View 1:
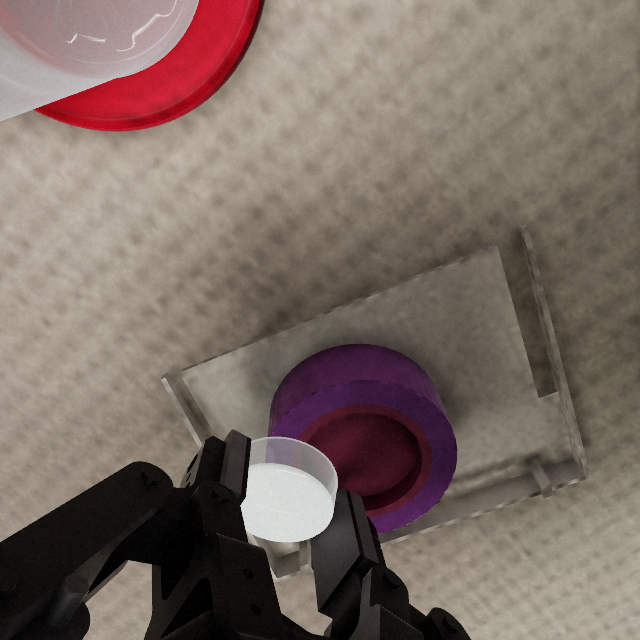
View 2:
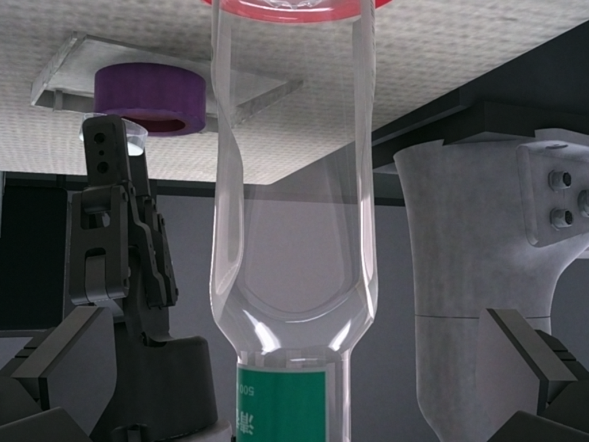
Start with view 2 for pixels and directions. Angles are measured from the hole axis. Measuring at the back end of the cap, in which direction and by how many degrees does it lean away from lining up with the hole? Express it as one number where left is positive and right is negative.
+12°
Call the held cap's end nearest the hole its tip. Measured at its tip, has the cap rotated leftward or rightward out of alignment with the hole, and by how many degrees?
Rightward, 12°
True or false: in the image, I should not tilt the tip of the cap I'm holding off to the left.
False
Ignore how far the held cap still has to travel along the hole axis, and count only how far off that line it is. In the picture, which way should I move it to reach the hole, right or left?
right
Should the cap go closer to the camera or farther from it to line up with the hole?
Farther
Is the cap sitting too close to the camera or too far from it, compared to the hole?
Too close
